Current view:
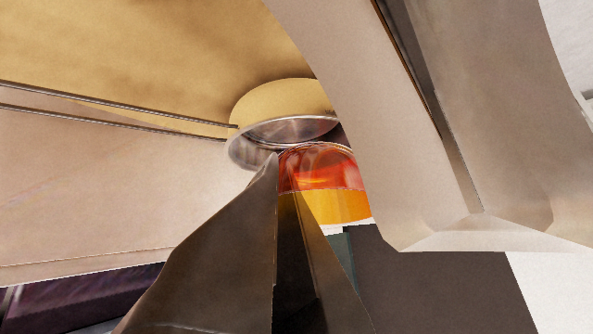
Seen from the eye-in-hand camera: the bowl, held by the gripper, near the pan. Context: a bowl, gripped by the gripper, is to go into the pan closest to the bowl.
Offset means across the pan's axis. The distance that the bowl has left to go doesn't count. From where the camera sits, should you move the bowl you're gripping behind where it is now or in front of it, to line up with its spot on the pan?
Behind

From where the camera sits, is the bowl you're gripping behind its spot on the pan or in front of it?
In front

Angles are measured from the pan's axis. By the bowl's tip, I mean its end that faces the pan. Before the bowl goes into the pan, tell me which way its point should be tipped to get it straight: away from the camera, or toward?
Toward

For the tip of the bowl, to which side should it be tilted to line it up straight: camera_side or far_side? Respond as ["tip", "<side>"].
["tip", "camera_side"]
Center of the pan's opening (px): [296, 155]
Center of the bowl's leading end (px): [314, 162]
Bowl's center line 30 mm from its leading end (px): [317, 207]
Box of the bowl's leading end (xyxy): [275, 139, 353, 179]
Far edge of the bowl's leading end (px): [314, 179]
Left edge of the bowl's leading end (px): [276, 165]
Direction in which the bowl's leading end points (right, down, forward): [-0.02, -0.88, 0.48]
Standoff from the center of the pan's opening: 10.3 mm
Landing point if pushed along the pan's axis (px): [312, 148]
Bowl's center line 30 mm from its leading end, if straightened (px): [320, 208]
